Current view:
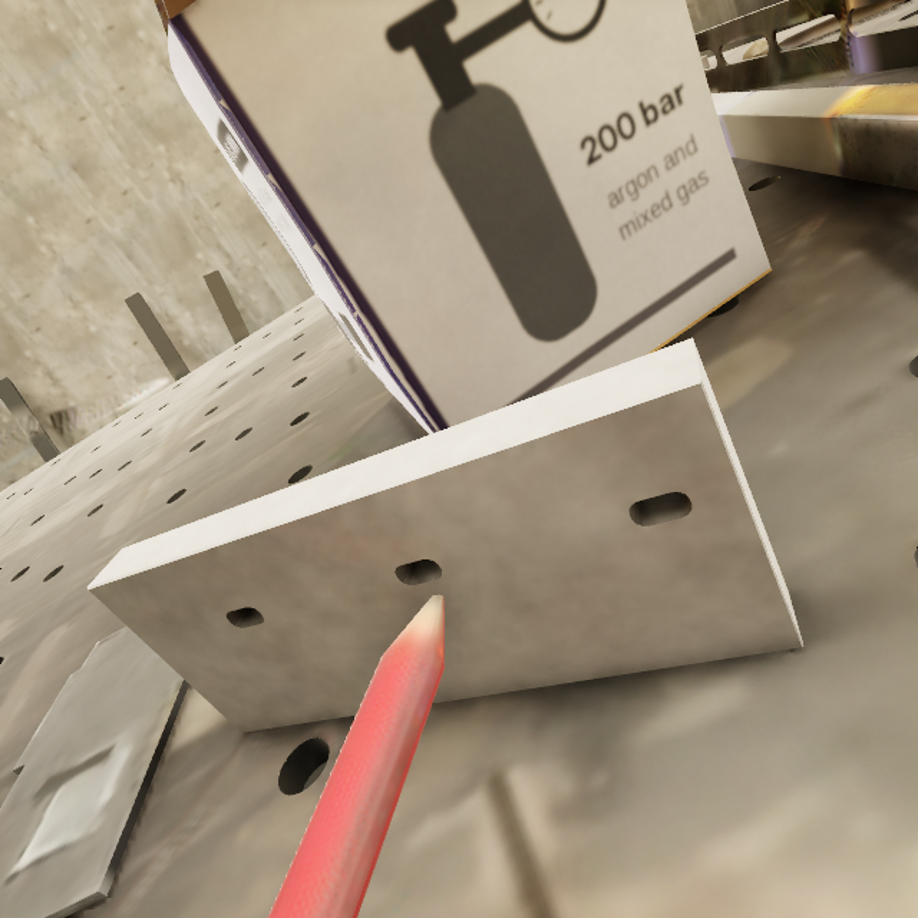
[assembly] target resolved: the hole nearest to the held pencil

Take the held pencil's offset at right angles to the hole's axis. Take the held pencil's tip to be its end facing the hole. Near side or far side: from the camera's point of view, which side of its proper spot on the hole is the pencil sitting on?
Near side
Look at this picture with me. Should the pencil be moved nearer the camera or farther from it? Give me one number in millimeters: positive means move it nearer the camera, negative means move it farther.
-4 mm
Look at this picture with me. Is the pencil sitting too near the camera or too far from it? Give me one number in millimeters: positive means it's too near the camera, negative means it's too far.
+4 mm
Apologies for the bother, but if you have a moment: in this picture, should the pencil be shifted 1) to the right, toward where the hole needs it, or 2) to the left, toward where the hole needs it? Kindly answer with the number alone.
2
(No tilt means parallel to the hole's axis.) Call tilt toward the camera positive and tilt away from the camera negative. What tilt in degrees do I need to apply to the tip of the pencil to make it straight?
-7°
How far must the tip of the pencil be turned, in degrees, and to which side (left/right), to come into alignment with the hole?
4 degrees, left
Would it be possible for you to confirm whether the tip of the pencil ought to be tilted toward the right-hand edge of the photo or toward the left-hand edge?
It ought to be tilted toward the left-hand edge.
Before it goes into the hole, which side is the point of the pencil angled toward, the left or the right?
It's angled toward the right.
